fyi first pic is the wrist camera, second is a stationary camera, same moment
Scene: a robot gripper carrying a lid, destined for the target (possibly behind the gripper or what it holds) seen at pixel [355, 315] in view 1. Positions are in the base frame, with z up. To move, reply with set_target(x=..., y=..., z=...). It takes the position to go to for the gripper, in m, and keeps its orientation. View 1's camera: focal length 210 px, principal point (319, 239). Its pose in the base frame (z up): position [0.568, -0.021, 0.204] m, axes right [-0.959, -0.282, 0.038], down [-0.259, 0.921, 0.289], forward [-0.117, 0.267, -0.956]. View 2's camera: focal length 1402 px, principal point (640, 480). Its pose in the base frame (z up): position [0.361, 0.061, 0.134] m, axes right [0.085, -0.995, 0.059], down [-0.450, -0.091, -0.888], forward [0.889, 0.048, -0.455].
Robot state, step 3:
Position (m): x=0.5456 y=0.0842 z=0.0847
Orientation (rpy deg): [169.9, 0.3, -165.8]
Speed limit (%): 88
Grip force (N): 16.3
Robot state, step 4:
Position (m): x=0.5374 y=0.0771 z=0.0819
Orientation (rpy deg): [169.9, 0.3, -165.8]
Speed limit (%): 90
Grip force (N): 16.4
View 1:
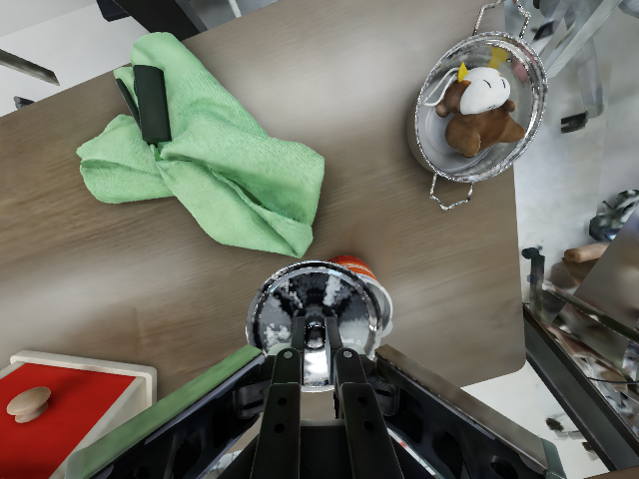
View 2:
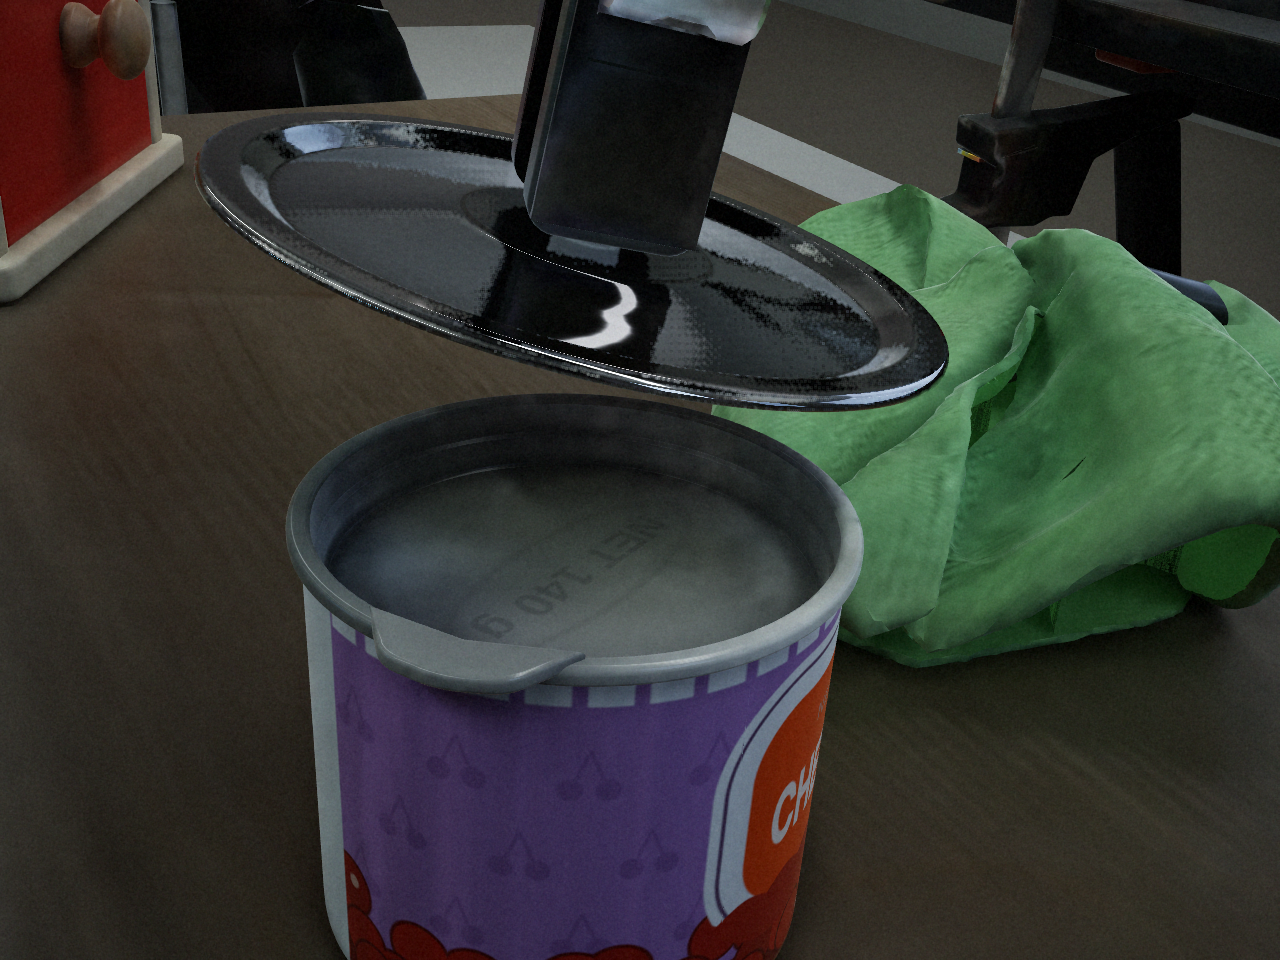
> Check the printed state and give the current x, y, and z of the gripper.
x=0.5374 y=0.0771 z=0.0819

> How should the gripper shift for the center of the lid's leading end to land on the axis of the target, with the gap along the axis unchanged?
set_target(x=0.5027, y=0.0736, z=0.0819)

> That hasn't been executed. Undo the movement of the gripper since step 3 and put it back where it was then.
set_target(x=0.5456, y=0.0842, z=0.0847)

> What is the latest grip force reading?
16.4 N
